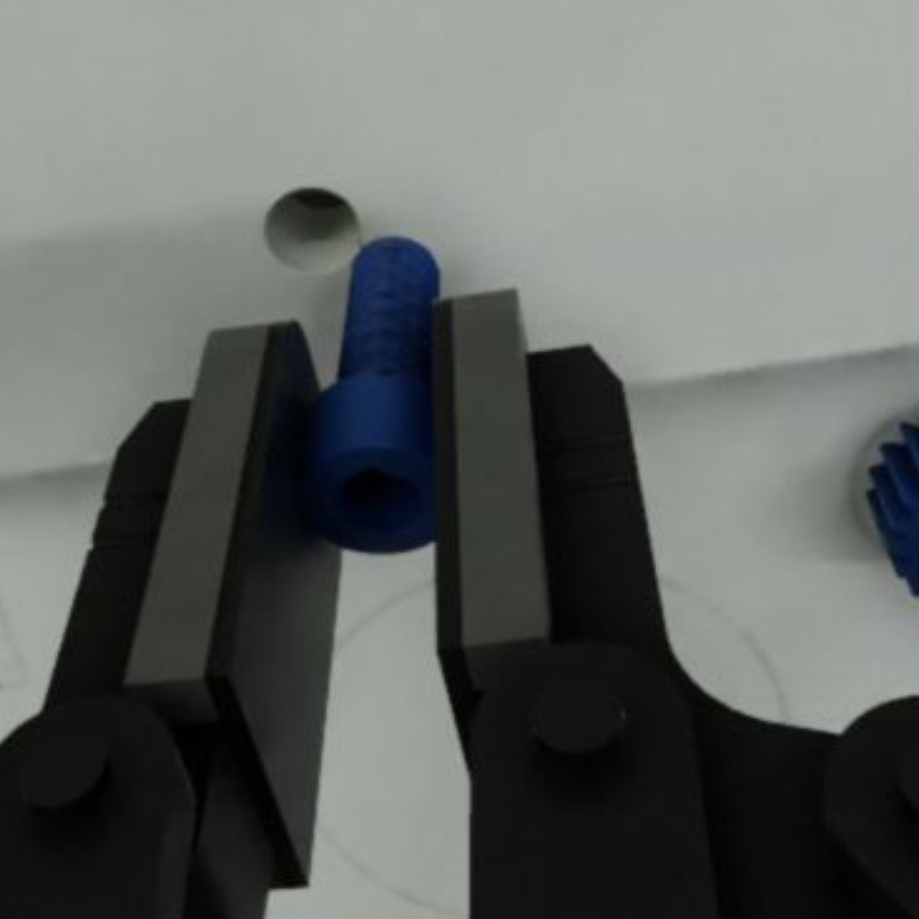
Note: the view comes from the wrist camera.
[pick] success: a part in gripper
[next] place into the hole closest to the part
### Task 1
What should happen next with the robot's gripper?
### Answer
Swing the part's rear end 12° closer to the camera, pivoting on its leading end. Shift the part 8 mm left and 1 mm closer to the camera. Then push it straight in.

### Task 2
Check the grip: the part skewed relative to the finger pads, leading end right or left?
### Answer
right

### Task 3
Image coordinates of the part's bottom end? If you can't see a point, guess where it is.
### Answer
(396, 270)

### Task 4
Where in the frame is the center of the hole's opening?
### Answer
(312, 232)

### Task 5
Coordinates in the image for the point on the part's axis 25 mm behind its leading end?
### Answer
(382, 476)

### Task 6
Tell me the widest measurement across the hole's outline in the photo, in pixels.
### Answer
94 px

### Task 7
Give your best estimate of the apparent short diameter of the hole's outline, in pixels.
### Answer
84 px

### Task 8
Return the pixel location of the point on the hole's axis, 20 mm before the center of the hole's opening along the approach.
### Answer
(295, 342)

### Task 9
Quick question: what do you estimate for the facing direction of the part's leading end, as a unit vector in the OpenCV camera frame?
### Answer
[0.03, -0.61, 0.79]

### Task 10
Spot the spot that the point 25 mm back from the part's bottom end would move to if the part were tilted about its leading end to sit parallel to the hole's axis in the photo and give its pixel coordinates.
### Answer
(389, 426)

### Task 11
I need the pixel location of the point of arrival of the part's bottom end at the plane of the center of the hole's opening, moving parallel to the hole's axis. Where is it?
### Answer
(397, 246)

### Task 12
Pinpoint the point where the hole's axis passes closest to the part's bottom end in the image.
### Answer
(308, 256)
